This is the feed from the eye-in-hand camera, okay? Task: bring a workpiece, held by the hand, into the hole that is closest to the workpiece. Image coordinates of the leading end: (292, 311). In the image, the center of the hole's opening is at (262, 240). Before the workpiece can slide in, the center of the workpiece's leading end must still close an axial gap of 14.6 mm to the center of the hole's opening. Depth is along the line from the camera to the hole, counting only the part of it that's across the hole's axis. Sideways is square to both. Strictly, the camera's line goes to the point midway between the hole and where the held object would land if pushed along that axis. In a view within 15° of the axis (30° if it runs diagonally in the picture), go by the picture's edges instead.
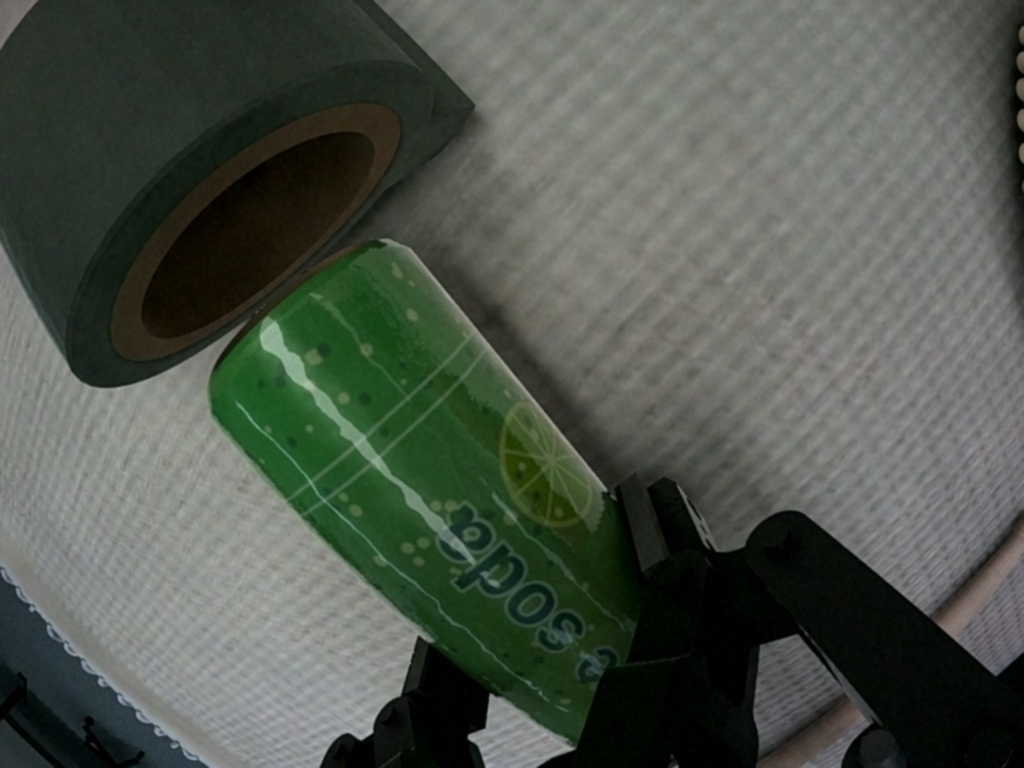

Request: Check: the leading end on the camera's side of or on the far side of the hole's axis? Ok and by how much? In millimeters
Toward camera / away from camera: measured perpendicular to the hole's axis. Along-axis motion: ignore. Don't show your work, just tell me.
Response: 7.0 mm to the far side

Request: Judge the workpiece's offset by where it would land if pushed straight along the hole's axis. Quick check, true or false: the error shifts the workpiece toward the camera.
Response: False

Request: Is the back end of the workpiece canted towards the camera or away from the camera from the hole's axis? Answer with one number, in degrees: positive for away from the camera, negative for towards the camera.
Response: 1

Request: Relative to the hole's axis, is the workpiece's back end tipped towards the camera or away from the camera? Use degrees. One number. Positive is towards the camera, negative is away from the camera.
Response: -1

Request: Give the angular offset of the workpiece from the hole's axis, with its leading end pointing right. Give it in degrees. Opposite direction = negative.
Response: 1

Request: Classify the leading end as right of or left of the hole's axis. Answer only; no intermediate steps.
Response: Left

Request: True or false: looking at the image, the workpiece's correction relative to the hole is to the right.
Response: True

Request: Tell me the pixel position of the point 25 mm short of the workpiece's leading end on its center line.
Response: (365, 399)

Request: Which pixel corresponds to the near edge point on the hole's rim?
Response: (226, 188)

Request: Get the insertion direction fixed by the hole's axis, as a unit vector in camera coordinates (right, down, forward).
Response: [-0.64, -0.75, -0.18]

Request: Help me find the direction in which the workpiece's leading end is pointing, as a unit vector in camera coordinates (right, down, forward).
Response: [-0.62, -0.76, -0.20]
